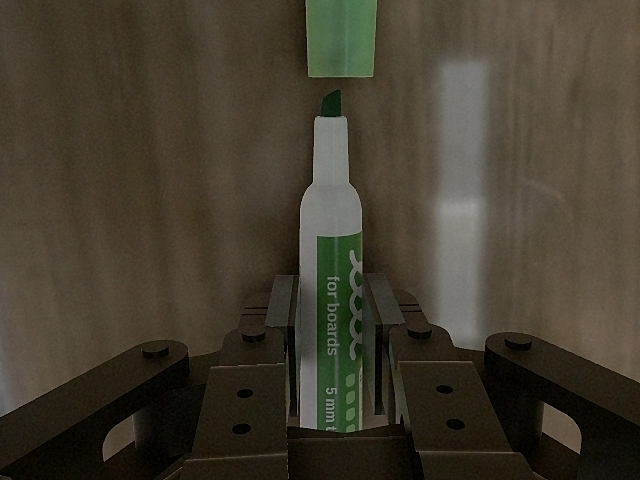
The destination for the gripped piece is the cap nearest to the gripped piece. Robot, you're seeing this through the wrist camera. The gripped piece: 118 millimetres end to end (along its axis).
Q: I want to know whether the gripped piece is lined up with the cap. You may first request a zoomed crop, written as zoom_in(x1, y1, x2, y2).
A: zoom_in(240, 30, 420, 210)
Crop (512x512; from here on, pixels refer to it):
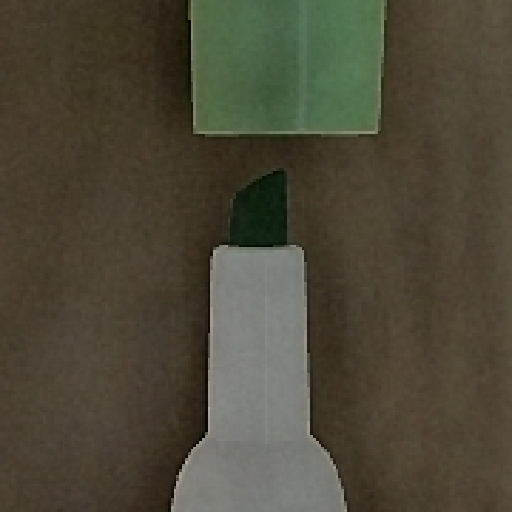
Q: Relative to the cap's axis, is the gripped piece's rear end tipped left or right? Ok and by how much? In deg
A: right, 0.3°
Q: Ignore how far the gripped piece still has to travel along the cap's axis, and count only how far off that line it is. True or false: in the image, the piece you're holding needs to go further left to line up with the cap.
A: False
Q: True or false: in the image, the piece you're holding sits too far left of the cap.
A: True
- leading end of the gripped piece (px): (267, 168)
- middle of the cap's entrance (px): (286, 133)
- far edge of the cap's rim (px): (286, 134)
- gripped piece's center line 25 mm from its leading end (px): (267, 457)
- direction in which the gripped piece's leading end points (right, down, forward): [-0.01, -0.97, -0.25]
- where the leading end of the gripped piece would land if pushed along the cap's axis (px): (268, 133)
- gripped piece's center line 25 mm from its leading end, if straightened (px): (266, 456)
